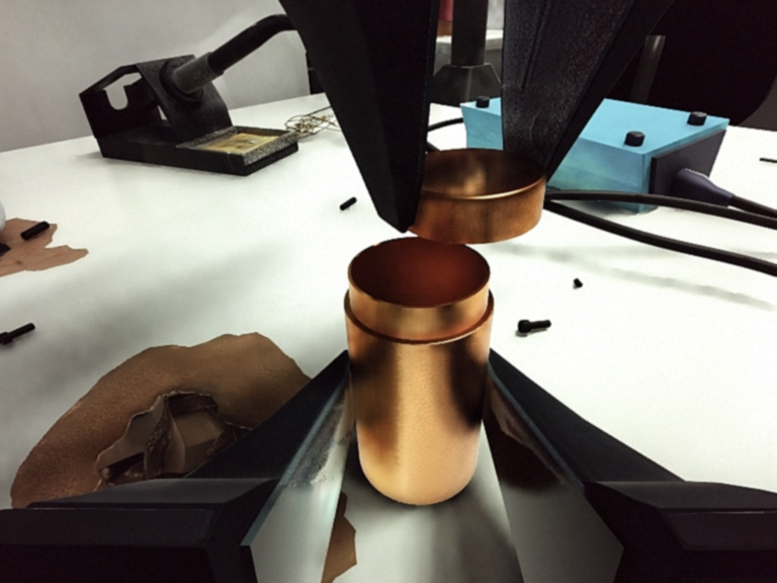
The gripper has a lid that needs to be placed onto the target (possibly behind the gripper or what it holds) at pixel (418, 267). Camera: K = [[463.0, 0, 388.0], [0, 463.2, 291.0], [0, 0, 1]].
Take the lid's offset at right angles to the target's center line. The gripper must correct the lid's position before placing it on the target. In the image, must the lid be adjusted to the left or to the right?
To the left

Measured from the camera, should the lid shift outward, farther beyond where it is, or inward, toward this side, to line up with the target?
Inward
